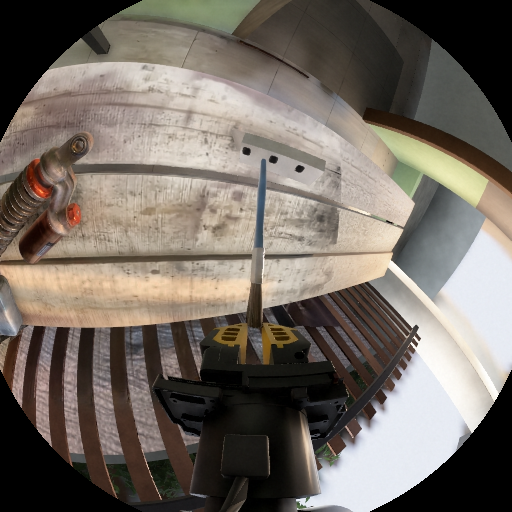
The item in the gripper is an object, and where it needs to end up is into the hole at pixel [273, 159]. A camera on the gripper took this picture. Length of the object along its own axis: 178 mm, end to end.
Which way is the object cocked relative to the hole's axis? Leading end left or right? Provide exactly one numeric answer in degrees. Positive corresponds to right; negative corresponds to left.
-12

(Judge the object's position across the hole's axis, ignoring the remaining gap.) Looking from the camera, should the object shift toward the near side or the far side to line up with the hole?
Far side

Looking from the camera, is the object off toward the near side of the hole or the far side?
Near side
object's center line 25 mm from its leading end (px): [262, 177]
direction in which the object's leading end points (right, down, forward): [0.06, -0.99, 0.10]
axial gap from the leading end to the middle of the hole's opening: 10 mm
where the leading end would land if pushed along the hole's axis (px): [265, 152]
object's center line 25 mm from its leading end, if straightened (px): [257, 176]
